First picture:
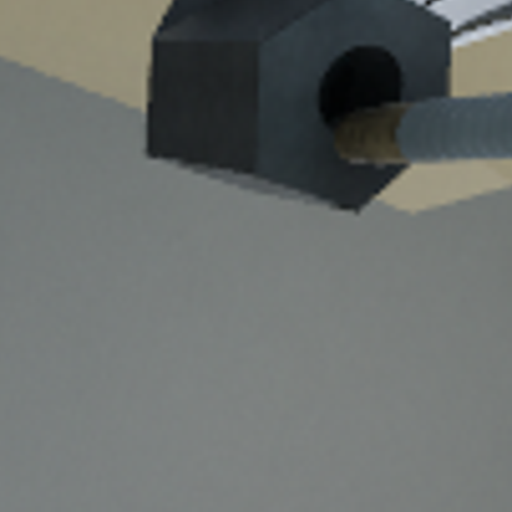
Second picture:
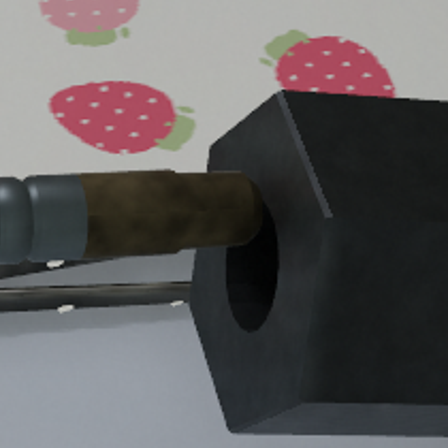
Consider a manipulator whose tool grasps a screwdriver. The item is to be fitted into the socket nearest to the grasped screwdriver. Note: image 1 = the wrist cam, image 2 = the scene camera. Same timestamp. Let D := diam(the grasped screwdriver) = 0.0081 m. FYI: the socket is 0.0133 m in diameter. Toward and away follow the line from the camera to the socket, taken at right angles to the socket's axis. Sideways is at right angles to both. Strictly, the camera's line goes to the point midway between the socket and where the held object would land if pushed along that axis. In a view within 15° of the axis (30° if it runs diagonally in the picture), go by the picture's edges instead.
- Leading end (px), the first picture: (354, 136)
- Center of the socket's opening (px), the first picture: (362, 90)
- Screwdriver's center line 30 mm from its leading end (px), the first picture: (476, 127)
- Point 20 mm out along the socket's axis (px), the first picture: (438, 96)
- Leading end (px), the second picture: (253, 207)
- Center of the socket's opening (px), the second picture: (251, 264)
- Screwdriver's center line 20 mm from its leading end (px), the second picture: (54, 217)
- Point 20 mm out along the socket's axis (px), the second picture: (58, 256)
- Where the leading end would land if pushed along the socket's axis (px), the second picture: (266, 208)
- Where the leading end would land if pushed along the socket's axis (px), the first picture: (348, 135)

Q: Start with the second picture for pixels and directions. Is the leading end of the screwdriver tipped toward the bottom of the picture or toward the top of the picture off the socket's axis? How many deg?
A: Up, 5°

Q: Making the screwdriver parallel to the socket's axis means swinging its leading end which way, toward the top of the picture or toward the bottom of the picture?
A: Down

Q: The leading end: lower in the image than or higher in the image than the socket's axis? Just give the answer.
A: Higher

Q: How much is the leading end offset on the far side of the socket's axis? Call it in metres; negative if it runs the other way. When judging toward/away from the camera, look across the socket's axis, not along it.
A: -0.0033

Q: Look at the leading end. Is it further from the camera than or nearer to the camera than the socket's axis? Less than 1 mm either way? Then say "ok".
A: Nearer
